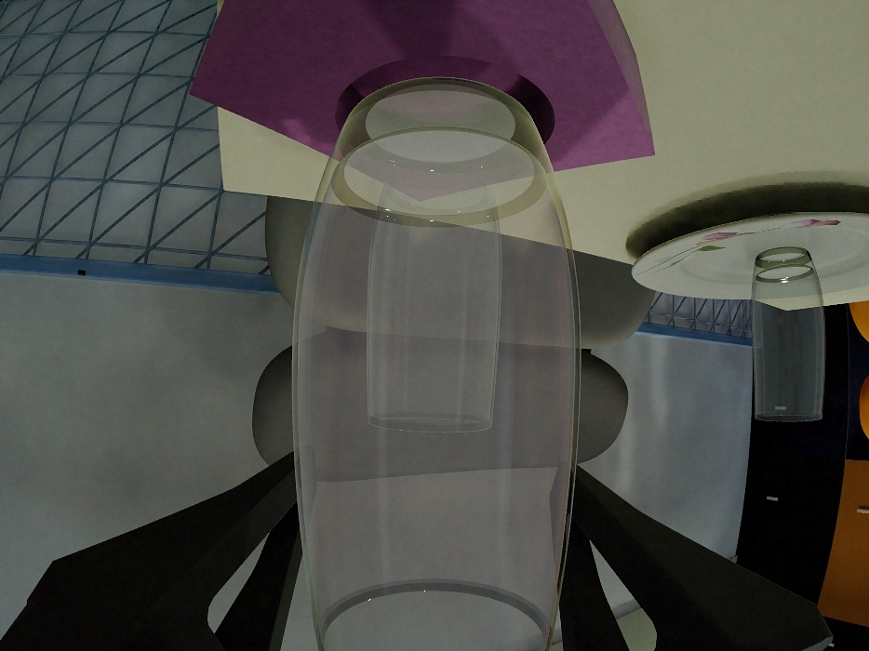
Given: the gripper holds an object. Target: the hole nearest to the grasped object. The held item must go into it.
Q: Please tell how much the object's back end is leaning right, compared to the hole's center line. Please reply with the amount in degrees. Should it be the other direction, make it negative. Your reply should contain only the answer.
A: 1.3
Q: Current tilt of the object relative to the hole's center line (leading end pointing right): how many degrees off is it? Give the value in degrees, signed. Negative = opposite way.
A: -1.3
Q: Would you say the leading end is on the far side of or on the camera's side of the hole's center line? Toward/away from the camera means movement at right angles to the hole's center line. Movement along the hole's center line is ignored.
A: camera's side
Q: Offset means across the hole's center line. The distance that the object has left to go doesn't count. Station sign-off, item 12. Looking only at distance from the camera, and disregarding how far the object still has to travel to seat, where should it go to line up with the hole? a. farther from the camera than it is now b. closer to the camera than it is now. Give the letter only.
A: a
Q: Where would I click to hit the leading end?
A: (440, 128)
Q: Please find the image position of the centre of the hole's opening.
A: (444, 126)
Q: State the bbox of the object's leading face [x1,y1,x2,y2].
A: [348, 72, 531, 168]
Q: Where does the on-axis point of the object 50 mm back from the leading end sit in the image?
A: (437, 310)
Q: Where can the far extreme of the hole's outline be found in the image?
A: (442, 172)
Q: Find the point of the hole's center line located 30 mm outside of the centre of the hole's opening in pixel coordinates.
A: (440, 224)
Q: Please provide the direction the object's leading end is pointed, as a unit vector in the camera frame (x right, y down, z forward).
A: [0.01, -0.99, 0.10]
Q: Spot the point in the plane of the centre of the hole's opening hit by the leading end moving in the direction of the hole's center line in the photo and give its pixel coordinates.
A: (440, 118)
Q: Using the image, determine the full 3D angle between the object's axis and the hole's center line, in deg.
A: 1.4 degrees
